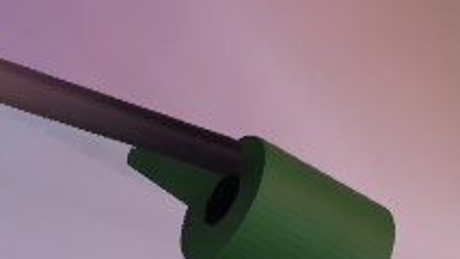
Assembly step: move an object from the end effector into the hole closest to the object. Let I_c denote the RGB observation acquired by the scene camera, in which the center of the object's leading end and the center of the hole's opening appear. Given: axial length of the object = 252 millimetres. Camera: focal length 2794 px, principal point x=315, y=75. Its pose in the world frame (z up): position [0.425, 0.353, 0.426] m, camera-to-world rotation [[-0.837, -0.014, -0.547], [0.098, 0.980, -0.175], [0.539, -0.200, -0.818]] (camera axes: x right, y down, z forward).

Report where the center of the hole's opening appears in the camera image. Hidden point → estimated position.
x=222, y=198
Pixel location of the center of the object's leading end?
x=230, y=157
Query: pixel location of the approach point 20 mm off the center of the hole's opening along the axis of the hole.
x=83, y=123
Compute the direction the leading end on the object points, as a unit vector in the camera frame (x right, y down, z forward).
[0.76, 0.28, 0.58]
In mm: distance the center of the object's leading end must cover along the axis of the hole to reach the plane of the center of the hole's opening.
1.8 mm
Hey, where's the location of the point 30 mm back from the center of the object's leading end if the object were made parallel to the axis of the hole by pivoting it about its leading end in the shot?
x=18, y=39
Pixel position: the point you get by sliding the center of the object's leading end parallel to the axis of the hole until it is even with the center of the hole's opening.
x=242, y=163
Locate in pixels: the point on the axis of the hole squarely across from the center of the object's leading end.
x=209, y=192
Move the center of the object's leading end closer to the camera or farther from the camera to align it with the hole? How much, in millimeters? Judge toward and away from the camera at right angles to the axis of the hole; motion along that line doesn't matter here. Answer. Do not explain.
farther, 0.3 mm
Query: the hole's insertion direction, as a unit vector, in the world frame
[-0.89, 0.45, 0.00]
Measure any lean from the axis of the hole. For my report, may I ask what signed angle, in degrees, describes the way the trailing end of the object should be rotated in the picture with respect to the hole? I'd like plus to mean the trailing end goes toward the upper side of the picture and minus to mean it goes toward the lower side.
+9°
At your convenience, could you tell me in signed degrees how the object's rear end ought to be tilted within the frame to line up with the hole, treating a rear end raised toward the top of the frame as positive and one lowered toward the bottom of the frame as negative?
+9°
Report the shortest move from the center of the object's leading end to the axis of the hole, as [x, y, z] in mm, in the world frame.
[2.0, 3.8, -2.1]
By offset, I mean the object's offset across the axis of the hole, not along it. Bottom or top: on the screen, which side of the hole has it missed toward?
top
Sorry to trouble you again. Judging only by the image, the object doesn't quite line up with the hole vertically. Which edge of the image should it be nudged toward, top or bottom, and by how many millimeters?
Bottom, 4.8 mm
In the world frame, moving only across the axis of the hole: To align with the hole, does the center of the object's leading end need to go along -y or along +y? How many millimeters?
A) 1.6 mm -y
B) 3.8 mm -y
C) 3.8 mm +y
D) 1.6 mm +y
C
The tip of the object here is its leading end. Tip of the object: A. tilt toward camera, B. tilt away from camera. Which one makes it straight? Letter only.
A
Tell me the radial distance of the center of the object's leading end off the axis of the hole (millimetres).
4.8 mm
